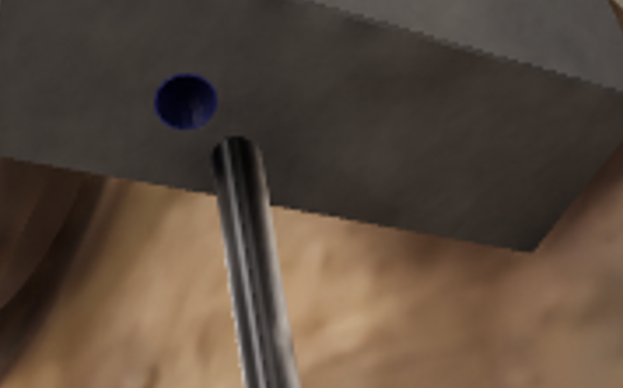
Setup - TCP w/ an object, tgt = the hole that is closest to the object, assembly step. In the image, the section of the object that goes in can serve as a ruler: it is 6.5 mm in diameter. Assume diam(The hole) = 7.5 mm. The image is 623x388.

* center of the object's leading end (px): (235, 152)
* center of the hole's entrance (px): (185, 102)
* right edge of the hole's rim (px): (215, 96)
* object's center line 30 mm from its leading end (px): (265, 344)
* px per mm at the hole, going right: 7.8
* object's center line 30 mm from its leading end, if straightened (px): (277, 338)
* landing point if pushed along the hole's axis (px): (228, 122)

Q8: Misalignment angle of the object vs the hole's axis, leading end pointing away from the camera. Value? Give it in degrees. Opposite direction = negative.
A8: -1

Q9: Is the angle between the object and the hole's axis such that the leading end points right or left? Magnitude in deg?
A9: right, 3 degrees

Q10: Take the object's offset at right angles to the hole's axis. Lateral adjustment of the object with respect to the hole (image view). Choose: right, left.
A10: Left

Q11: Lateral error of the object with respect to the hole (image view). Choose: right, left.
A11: Right

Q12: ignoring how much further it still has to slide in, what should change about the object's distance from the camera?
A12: make it closer

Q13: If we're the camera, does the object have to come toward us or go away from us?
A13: toward us
